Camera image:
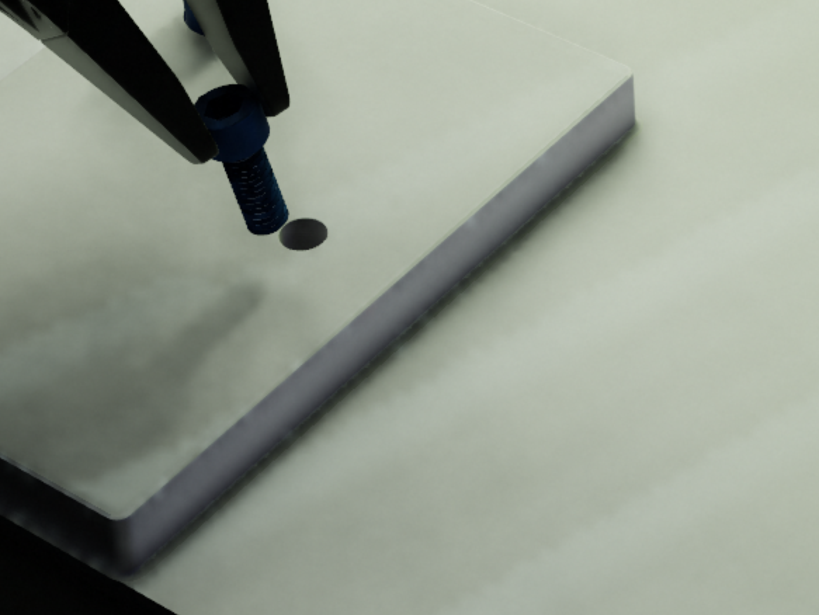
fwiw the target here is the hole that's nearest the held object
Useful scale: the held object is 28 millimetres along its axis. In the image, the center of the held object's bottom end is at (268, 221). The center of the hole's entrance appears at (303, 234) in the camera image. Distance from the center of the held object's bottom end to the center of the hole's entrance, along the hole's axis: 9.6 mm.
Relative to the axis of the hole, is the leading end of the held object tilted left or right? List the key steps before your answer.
Leading end at (268, 221)
20 mm back along its center line: (237, 140)
If it were straight, that would be at (256, 137)
The difference has a component of 19.6 px left
At about 5.58 px/mm, that's 19.6 / 5.58 = 3.5 mm
Its back end leans asin(3.5 / 20) = 10° that way, so its leading end points right
Answer: Right
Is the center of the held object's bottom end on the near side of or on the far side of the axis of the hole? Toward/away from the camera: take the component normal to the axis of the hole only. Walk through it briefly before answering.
Leading end at (268, 221), hole at (303, 234)
Gap along the axis ≈ 9.6 mm
Pushed straight in, it lands at (274, 260)
Its miss has a component of 22.4 px to the near side
Scale that way ≈ 3.5 px/mm
Offset = 22.4 / 3.5 = 6.4 mm
Answer: Near side
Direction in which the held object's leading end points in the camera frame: [0.24, 0.74, 0.63]
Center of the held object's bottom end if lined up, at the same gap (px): (297, 194)
